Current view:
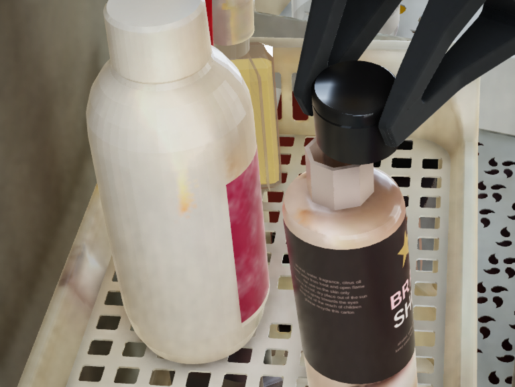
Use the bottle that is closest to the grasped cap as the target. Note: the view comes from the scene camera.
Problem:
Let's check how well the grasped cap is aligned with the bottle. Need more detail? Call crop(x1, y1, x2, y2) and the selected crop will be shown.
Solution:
crop(250, 10, 460, 220)
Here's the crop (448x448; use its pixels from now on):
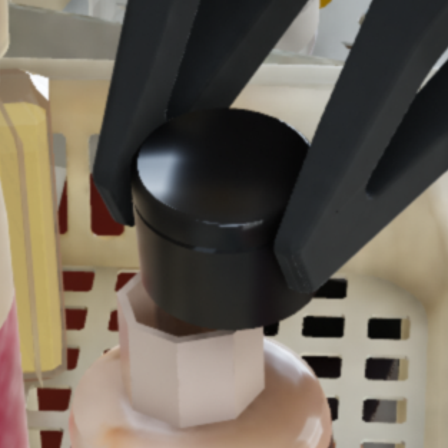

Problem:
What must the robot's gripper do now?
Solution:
Tilt the grasped cap's top 6° away from the camera, pivoting on its lower end. Shift the grasped cap 6.3 mm left and 4.6 mm away from the camera. Then push it straight on.

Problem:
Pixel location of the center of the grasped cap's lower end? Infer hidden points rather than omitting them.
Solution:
[231, 267]

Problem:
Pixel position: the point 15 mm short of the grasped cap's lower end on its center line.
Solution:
[231, 187]

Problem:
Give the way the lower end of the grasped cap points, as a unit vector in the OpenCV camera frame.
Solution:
[0.05, 0.72, 0.70]

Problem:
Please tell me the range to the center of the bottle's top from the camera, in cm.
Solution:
38.9 cm

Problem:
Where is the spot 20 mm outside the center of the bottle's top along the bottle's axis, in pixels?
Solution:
[185, 185]

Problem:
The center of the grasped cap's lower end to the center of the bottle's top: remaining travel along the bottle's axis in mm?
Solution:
8.6 mm

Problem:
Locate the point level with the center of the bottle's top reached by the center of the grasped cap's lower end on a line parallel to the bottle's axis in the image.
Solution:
[232, 315]
